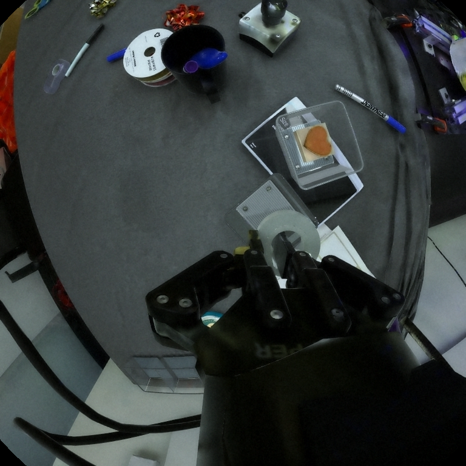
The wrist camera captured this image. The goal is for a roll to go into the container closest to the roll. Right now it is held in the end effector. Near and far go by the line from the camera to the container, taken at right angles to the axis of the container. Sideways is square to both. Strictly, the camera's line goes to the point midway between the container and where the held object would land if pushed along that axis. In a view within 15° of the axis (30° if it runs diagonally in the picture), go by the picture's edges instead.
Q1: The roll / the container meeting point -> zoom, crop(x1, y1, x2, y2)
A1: crop(210, 120, 390, 300)
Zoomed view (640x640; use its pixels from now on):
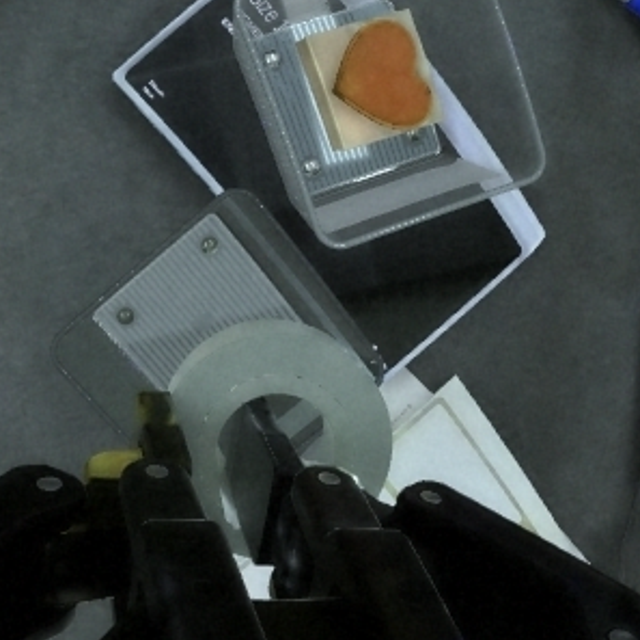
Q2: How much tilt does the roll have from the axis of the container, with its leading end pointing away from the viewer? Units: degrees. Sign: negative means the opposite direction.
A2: 5
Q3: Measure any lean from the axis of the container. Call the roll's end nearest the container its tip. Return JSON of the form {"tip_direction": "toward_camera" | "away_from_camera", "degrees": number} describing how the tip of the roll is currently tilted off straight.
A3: {"tip_direction": "away_from_camera", "degrees": 5}
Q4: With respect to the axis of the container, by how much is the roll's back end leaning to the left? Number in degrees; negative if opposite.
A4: 4
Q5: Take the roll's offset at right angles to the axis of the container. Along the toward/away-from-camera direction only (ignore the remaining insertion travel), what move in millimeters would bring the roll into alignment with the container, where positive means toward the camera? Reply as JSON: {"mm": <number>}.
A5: {"mm": -12.0}
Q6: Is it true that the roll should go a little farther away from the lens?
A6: Yes
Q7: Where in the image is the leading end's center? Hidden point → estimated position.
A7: [269, 427]
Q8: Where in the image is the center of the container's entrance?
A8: [223, 363]
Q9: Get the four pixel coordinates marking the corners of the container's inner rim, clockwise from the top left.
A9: [46, 350], [240, 184], [387, 376], [203, 522]
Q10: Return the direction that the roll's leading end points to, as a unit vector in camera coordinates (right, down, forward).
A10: [0.15, -0.27, 0.95]
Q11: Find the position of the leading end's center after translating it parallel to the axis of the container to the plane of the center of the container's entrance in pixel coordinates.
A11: [217, 331]
